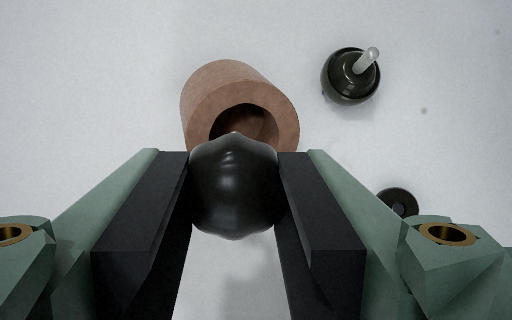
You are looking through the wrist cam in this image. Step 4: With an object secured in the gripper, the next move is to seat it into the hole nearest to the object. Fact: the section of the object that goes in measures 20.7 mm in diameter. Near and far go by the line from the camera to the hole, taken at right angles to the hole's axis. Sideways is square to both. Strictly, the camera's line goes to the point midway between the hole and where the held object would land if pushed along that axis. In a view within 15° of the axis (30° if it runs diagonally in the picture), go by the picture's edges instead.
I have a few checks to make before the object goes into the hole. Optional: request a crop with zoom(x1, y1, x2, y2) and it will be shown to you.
zoom(140, 50, 330, 240)
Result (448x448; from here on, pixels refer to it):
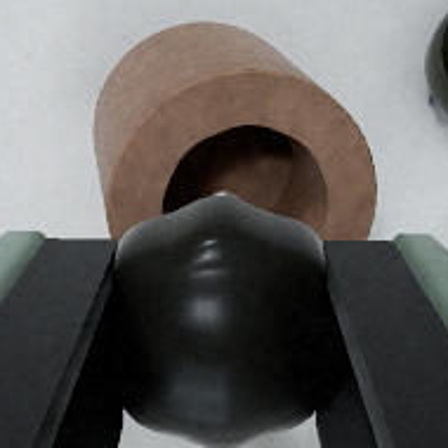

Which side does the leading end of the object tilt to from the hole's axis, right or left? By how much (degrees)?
12° right

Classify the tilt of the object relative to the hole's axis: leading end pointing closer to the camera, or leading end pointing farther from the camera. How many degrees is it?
0°

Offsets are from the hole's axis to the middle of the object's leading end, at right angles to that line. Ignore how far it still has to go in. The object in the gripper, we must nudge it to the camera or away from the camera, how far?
Away from the camera, 3.9 mm.

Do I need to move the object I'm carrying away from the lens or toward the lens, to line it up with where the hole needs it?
I need to move it away from the lens.

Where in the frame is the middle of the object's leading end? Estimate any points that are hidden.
(223, 211)

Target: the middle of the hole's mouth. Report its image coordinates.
(246, 207)

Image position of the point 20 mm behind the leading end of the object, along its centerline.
(221, 288)

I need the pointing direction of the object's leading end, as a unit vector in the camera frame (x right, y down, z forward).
[-0.04, -0.48, 0.88]

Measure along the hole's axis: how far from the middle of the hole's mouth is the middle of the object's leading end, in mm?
6.6 mm

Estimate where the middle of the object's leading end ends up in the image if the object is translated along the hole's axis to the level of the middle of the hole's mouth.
(215, 195)
